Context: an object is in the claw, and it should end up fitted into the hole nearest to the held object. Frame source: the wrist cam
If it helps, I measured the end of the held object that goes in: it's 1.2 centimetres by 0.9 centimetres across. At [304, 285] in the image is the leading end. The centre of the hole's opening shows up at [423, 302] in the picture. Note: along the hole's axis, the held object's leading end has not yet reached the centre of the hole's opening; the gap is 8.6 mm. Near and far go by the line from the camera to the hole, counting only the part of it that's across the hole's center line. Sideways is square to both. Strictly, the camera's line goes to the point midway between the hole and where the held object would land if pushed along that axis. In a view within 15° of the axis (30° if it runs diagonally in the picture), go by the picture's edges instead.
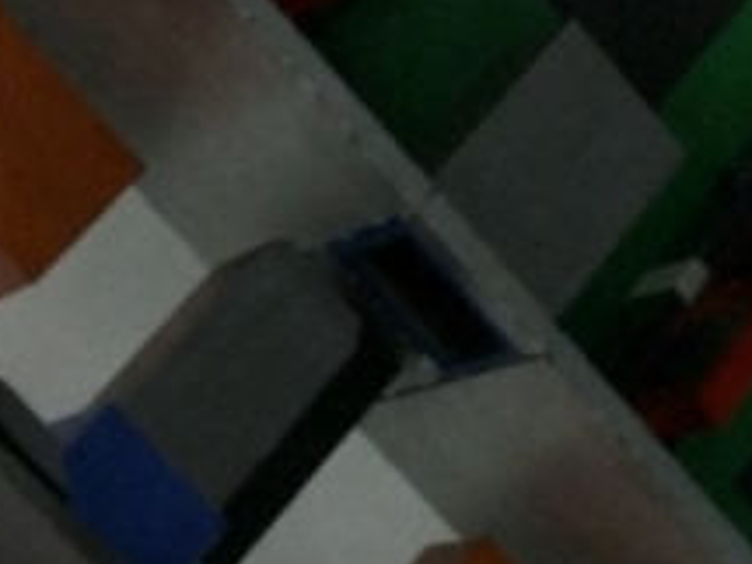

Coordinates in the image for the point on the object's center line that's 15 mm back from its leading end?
[199, 404]
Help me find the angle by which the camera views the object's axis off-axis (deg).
61
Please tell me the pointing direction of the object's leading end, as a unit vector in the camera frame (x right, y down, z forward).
[0.55, -0.68, 0.48]
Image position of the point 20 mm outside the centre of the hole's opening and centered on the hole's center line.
[289, 458]
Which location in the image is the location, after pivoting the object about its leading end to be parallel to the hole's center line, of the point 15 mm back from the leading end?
[196, 405]
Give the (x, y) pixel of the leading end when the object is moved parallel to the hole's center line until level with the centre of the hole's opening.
[363, 220]
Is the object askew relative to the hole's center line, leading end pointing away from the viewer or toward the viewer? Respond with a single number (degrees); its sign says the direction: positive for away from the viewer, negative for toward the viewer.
2
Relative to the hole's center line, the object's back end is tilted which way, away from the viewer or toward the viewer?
toward
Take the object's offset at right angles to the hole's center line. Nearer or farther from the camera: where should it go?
farther
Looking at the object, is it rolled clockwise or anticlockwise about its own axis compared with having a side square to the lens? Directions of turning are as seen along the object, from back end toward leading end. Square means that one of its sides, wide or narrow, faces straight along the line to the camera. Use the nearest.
clockwise
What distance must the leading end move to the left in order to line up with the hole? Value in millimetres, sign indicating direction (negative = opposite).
-8.8
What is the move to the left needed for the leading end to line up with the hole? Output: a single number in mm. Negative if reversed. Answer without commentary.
-8.8
